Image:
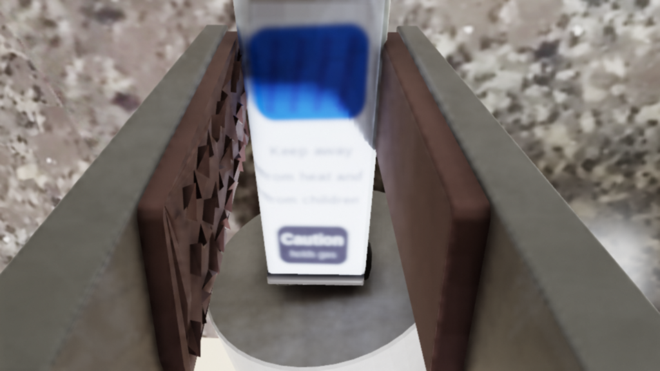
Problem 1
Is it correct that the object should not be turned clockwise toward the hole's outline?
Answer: No

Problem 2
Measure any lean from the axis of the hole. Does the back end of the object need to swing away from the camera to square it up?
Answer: Yes

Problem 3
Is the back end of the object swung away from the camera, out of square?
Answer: No

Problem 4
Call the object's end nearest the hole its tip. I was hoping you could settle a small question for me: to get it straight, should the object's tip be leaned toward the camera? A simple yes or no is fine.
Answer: Yes

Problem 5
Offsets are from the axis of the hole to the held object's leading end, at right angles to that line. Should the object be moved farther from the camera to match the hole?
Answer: Yes

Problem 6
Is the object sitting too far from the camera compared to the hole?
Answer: No

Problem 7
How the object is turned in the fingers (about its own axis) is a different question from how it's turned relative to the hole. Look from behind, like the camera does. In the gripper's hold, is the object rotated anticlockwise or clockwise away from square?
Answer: It's rotated clockwise by 2 degrees.

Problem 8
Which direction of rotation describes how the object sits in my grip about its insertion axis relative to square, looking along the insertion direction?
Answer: Clockwise

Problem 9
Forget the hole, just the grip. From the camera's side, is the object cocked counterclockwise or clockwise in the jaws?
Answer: clockwise

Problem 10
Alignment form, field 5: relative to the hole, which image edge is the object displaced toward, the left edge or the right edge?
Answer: Left edge

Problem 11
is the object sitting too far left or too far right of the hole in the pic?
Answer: too far left

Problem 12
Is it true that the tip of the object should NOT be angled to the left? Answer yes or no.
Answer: yes

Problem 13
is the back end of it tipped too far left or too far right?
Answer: right
